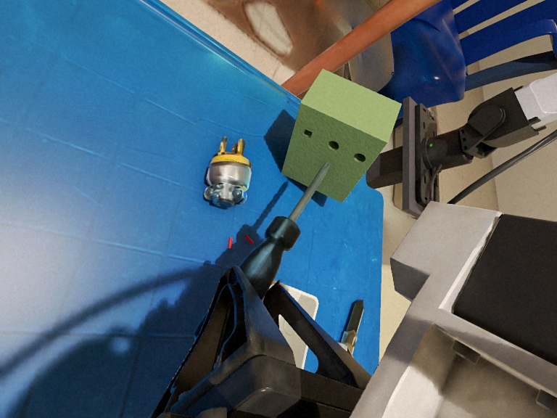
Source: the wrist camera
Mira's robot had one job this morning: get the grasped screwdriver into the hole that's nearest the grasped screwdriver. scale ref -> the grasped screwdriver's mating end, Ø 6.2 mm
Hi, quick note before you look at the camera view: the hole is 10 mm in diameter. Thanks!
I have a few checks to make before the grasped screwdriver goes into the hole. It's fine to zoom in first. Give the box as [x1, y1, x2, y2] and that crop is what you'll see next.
[290, 130, 390, 230]
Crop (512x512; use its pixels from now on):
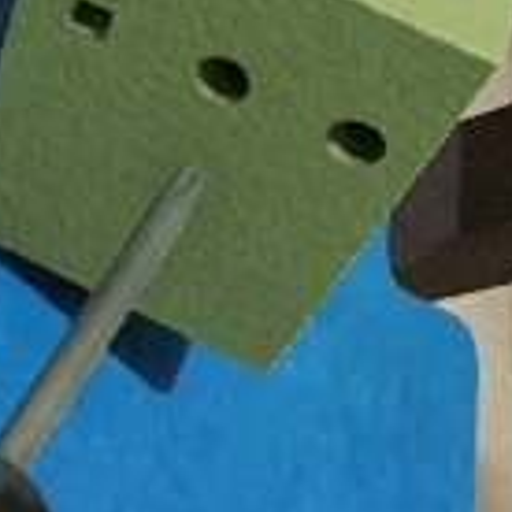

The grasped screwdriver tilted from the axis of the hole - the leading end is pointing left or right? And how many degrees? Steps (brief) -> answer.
Leading end at (199, 165)
50 mm back along its center line: (54, 387)
If it were straight, that would be at (82, 405)
The difference has a component of 32.6 px left
At about 6.99 px/mm, that's 32.6 / 6.99 = 4.7 mm
Its back end leans asin(4.7 / 50) = 5° that way, so its leading end points right
So: Right, 5 degrees

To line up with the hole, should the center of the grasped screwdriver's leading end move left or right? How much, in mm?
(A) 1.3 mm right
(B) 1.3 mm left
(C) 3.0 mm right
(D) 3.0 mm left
D

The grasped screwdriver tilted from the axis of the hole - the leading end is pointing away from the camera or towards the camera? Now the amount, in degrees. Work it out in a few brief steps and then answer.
Leading end at (199, 165)
50 mm back along its center line: (54, 387)
If it were straight, that would be at (82, 405)
The difference has a component of 2.3 px towards the camera
At about 3.6 px/mm, that's 2.3 / 3.6 = 0.6 mm
Its back end leans asin(0.6 / 50) = 1° that way, so its leading end points away from the camera
So: Away, 1 degree

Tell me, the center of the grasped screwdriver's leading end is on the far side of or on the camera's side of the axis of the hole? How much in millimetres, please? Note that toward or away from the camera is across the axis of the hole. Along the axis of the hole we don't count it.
Far side, 2.3 mm

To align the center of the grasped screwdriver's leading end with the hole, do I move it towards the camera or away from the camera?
Towards
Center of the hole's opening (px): (221, 80)
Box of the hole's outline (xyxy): [192, 56, 250, 104]
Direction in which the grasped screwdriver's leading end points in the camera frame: [0.50, -0.72, 0.48]
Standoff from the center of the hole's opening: 16.4 mm
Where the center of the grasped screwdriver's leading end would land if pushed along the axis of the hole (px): (232, 97)
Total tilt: 5 degrees
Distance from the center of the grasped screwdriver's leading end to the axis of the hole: 3.7 mm
